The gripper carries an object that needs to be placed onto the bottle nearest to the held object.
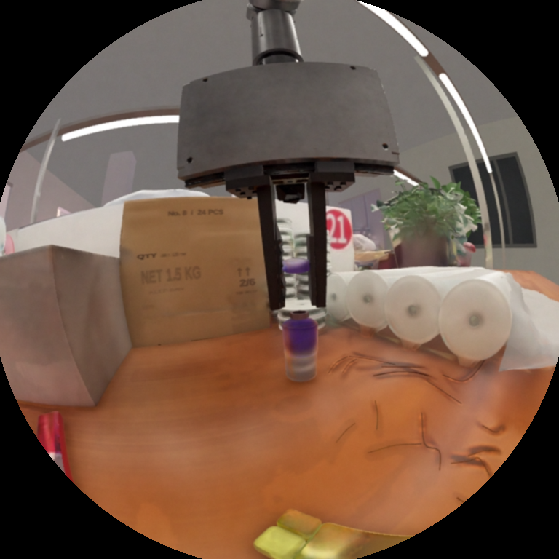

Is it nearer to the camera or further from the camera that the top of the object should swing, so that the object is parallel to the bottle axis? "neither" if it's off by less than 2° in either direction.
further
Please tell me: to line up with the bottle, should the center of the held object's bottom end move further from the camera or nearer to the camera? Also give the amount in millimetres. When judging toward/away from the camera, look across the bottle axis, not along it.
Can't tell exactly from this view: probably between 4.0 mm nearer and 9.0 mm further. I'd look again from closer, or from another side.
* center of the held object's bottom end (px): (296, 270)
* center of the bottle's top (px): (299, 312)
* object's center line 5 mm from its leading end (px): (295, 263)
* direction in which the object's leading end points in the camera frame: [0.08, 0.95, 0.30]
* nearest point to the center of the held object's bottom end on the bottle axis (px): (297, 270)
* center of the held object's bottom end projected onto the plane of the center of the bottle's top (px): (298, 314)
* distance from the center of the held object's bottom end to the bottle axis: 6.5 mm
